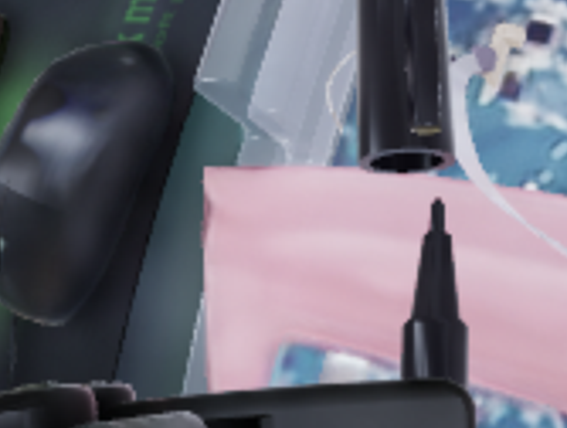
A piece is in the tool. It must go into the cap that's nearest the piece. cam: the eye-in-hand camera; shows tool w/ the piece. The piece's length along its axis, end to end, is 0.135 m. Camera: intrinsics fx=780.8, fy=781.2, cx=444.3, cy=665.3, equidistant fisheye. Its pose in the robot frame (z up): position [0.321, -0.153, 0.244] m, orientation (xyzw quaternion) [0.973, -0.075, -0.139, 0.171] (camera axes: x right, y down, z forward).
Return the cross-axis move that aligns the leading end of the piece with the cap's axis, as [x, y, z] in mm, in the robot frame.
[-3.1, 0.5, 0.8]
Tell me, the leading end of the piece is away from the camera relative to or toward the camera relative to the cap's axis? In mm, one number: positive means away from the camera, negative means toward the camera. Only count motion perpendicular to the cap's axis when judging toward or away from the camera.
0.0
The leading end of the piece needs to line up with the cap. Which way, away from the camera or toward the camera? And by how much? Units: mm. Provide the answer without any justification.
0.0 mm
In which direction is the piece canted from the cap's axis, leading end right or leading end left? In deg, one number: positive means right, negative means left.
3.1
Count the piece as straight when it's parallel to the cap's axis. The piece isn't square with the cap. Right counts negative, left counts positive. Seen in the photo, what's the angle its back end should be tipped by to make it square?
-3.1°
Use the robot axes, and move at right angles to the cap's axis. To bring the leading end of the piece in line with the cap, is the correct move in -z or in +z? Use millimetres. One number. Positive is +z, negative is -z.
0.8
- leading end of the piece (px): (437, 198)
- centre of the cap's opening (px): (407, 162)
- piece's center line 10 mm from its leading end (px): (436, 282)
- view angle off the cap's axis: 73.7°
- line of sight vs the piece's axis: 75.8°
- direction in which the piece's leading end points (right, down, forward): [0.02, -0.94, -0.34]
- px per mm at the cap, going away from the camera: 2.4
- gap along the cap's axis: 4.5 mm
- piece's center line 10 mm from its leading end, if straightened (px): (441, 283)
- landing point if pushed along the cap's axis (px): (436, 161)
